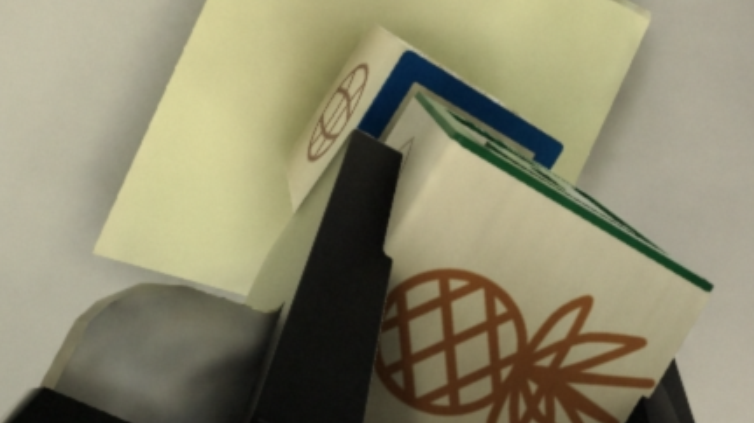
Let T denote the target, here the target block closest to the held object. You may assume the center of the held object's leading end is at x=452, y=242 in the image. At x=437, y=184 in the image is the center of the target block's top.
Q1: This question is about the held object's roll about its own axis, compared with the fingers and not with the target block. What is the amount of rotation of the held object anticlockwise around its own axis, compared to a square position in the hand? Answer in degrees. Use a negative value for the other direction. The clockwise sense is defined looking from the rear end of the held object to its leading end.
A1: -1
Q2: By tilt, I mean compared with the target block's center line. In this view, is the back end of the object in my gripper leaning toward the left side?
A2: Yes
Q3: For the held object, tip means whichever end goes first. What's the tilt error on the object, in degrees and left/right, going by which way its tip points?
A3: 6° right
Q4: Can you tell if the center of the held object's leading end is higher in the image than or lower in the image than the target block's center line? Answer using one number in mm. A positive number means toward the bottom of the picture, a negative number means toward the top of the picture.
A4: 4.0
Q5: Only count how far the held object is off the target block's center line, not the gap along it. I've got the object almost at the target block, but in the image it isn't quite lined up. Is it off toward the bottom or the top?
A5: bottom
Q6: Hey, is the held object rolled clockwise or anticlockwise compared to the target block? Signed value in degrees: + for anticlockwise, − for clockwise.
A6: 0
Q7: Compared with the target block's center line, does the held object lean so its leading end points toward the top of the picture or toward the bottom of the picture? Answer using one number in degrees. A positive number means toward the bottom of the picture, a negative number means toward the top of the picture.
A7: 6
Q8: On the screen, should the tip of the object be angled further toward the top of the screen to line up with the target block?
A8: Yes
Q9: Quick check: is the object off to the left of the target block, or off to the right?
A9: It's off to the left.
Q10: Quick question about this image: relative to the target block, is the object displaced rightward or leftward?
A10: It's displaced leftward.
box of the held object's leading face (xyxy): [294, 89, 600, 387]
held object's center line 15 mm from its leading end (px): x=475, y=289
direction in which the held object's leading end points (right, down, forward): [-0.16, -0.09, 0.98]
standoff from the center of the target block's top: 10.8 mm
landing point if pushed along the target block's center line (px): x=431, y=211
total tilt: 9 degrees
